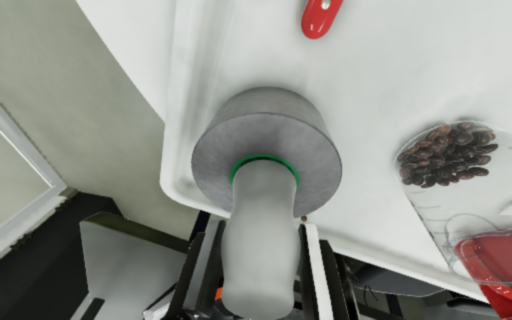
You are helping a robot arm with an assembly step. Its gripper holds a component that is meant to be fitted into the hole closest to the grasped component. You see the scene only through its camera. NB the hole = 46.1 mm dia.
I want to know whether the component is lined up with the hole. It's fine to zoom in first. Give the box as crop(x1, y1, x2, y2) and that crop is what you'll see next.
crop(150, 80, 390, 320)
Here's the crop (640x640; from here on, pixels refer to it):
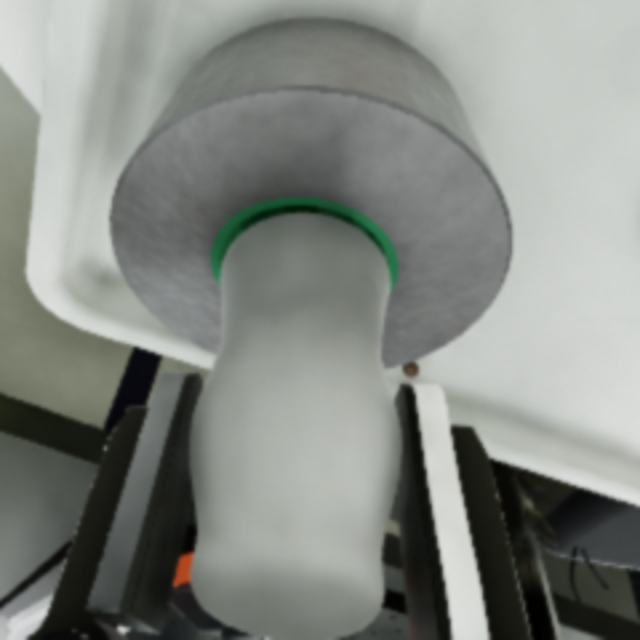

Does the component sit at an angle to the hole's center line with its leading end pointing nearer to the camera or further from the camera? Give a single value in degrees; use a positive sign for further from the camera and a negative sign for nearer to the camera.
7

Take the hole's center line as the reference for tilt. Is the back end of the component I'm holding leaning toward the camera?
Yes.

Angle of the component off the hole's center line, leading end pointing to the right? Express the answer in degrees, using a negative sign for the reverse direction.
-1

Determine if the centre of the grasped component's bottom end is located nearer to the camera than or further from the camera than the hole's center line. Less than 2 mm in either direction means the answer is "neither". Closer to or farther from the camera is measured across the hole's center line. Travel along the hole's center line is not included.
neither

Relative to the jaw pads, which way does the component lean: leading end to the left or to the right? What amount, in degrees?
0°

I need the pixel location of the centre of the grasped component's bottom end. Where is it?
(304, 283)

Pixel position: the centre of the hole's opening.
(302, 271)

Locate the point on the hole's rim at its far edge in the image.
(298, 323)

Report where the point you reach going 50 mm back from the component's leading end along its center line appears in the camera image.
(292, 470)

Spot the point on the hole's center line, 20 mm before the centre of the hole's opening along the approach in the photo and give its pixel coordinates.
(297, 332)

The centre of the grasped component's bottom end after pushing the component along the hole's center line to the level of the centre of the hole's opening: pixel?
(305, 272)

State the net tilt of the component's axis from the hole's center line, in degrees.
8°
